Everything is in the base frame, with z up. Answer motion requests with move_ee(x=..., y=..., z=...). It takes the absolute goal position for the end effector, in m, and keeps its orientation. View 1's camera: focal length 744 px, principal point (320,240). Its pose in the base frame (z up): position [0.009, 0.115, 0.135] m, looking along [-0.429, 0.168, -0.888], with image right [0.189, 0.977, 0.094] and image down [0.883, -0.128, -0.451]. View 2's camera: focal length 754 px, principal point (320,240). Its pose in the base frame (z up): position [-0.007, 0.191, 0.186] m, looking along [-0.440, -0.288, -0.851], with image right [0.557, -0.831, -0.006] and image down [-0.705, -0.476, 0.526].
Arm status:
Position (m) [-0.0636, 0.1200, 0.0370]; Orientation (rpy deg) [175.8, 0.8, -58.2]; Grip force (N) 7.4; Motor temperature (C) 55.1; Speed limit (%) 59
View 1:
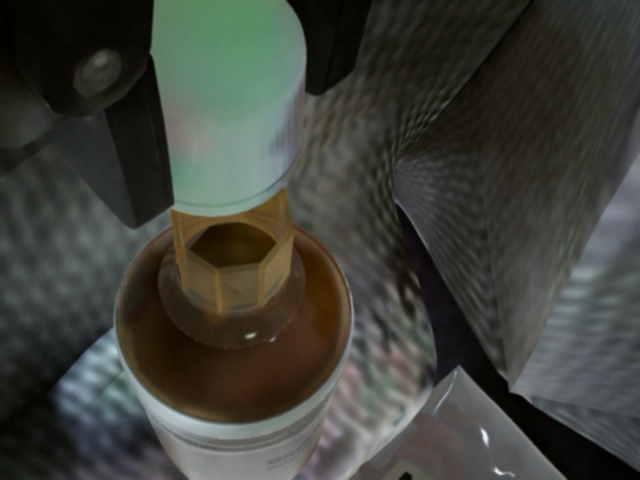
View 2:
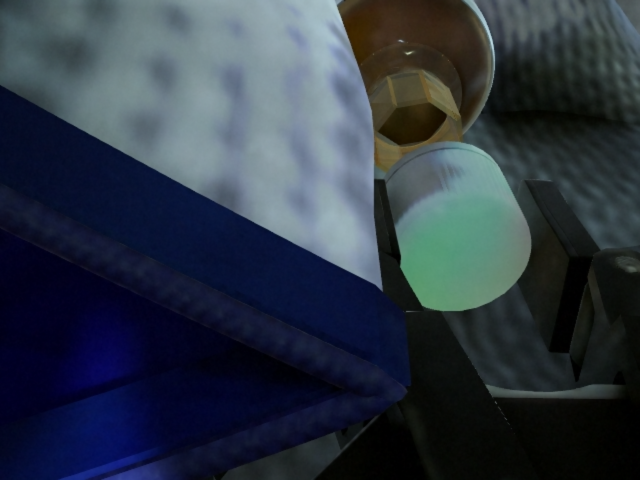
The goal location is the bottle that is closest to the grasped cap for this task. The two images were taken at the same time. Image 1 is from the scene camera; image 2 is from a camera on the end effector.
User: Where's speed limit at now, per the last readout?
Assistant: 59%

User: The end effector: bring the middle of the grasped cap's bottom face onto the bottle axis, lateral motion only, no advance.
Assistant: move_ee(x=-0.0637, y=0.1229, z=0.0370)

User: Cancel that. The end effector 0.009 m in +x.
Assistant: move_ee(x=-0.0546, y=0.1200, z=0.0370)
